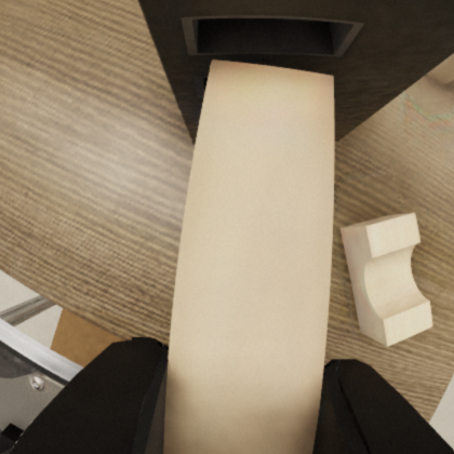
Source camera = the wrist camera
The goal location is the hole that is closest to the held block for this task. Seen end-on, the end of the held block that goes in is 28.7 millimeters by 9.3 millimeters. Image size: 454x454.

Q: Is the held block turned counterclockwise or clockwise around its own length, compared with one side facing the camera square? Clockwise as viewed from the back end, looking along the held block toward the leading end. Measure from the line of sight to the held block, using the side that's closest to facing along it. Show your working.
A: Across its leading end, its midline runs from (212, 60) to (331, 77)
Square to the camera, that would run from (212, 63) to (333, 75)
So it's rolled about 5° clockwise
Final answer: Clockwise

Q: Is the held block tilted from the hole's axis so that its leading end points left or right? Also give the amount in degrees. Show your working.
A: Leading end at (272, 67)
50 mm back along its center line: (251, 289)
If it were straight, that would be at (285, 286)
The difference has a component of 32.1 px left
At about 4.82 px/mm, that's 32.1 / 4.82 = 6.7 mm
Its back end leans asin(6.7 / 50) = 8° that way, so its leading end points right
Final answer: 8° right

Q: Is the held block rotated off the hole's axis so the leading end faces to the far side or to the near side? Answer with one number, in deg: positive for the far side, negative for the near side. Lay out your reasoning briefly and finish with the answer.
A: If it were straight, the held block would be seen about 64° from end-on
It's seen about 56° from end-on
Its back end leans 64 - 56 = 8° to the near side, so its leading end points to the far side
Final answer: 8

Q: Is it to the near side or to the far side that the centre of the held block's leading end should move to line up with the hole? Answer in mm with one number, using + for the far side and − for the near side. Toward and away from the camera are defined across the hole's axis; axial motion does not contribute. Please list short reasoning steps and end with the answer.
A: Leading end at (272, 67), hole at (271, 36)
Gap along the axis ≈ 5.1 mm
Pushed straight in, it lands at (271, 49)
Its miss has a component of 12.7 px to the far side
Scale that way ≈ 2.11 px/mm
Offset = 12.7 / 2.11 = 6.0 mm
Final answer: -6.0
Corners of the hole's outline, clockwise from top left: (191, 19), (354, 24), (334, 54), (197, 53)
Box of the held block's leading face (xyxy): [212, 55, 334, 81]
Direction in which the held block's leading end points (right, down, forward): [0.09, -0.97, 0.21]
